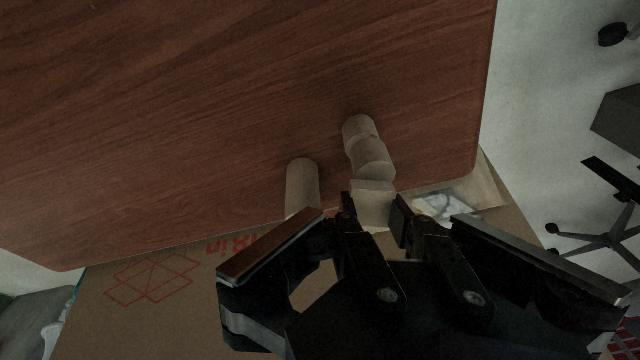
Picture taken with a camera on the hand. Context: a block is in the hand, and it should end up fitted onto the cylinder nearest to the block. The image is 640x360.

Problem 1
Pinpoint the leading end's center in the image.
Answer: (367, 197)
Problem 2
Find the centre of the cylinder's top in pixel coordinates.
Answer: (375, 177)
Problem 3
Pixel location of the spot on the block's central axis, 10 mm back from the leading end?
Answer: (369, 205)
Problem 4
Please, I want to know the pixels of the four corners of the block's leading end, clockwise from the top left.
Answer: (349, 178), (392, 181), (384, 215), (344, 212)
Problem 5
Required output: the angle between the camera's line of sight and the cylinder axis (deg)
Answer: 44°
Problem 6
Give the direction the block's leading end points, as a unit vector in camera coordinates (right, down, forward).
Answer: [0.03, -0.46, 0.89]
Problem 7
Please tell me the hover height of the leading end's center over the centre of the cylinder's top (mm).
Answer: 7.3 mm
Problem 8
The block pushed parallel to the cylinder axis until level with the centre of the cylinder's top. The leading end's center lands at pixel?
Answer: (365, 190)
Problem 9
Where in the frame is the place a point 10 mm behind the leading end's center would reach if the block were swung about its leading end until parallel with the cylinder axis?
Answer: (370, 208)
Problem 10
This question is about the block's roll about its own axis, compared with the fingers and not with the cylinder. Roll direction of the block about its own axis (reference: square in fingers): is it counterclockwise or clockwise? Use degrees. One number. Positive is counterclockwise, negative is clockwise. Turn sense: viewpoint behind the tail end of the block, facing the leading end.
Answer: -2
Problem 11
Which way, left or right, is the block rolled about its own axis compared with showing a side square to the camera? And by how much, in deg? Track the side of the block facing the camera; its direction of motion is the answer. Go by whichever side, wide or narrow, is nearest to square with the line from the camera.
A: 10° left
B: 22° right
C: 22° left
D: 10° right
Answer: B
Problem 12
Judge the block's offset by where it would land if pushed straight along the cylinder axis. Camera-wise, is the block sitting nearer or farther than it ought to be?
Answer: farther
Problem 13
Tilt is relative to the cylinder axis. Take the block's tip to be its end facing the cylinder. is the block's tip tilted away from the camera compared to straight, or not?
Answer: yes
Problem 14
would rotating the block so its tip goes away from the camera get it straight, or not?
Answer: no
